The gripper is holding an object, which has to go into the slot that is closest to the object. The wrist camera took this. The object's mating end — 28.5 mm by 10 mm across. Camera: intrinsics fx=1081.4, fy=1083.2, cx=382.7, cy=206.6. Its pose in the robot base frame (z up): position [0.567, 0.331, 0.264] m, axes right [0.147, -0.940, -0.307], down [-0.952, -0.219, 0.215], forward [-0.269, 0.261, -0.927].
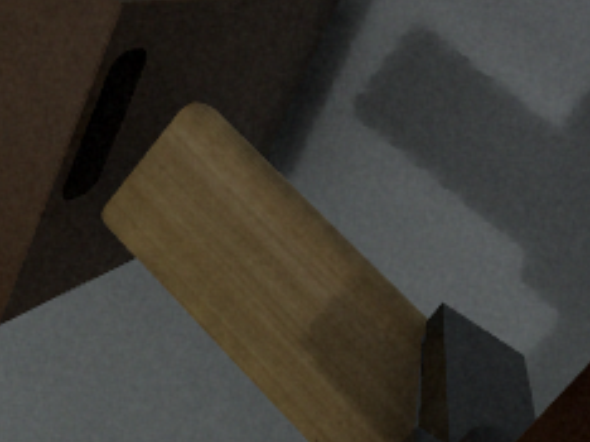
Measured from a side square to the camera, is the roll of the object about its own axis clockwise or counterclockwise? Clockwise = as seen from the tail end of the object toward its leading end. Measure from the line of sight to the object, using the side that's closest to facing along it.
Counterclockwise

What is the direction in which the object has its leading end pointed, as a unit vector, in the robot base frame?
[0.46, 0.87, -0.17]

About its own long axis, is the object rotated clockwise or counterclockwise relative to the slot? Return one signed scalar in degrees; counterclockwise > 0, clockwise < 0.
-10

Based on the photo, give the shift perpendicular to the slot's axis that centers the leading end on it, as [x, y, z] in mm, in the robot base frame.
[1.7, -0.6, 2.1]

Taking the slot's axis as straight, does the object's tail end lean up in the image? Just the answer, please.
No

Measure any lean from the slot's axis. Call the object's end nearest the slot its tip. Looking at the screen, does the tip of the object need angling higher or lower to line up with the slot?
Lower

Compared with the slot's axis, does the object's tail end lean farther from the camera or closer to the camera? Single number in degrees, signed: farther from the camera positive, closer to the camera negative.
-5

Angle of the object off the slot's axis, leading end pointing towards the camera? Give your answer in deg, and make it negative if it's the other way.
-5

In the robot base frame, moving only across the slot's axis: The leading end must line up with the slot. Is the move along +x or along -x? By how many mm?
+x, 1.7 mm
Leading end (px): [153, 159]
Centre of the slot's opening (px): [104, 125]
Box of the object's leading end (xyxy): [98, 99, 206, 218]
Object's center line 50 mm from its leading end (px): [345, 356]
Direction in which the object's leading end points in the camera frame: [-0.70, -0.67, 0.26]
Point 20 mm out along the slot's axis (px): [196, 181]
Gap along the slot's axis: 10.1 mm
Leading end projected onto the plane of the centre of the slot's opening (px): [107, 132]
